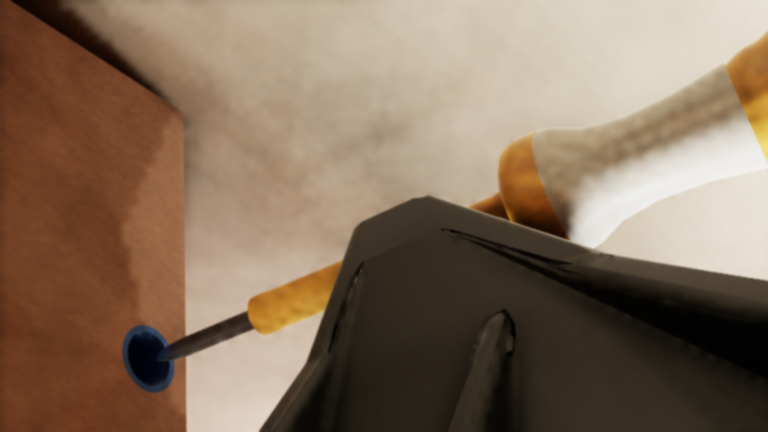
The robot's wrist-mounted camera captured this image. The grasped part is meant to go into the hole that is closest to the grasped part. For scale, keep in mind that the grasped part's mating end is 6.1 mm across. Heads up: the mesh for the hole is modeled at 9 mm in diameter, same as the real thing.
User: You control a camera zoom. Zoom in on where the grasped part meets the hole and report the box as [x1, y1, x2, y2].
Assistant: [60, 202, 290, 432]
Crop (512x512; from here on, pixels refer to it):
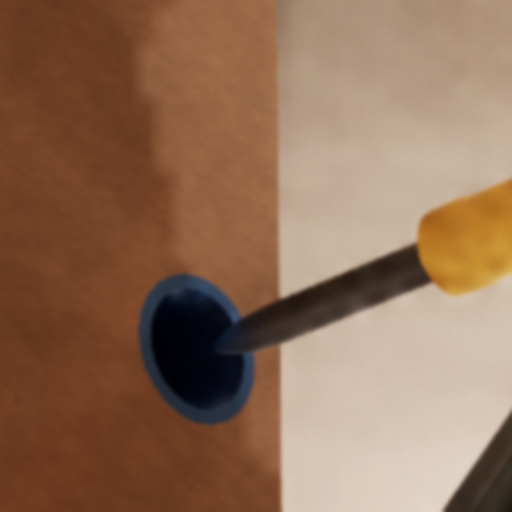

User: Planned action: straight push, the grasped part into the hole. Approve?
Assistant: Yes. It's lined up and straight, so slide it straight in.

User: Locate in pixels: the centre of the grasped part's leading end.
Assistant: [217, 348]

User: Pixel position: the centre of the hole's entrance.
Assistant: [198, 348]

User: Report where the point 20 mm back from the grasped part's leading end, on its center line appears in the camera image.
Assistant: [435, 257]

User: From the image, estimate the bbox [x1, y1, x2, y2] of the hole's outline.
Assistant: [150, 287, 244, 410]

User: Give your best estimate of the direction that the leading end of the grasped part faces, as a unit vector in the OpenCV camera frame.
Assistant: [-0.83, 0.37, 0.41]

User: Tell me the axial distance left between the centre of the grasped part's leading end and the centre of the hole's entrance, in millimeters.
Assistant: 2 mm

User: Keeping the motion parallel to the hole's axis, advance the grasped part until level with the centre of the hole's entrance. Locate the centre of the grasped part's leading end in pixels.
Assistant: [197, 356]
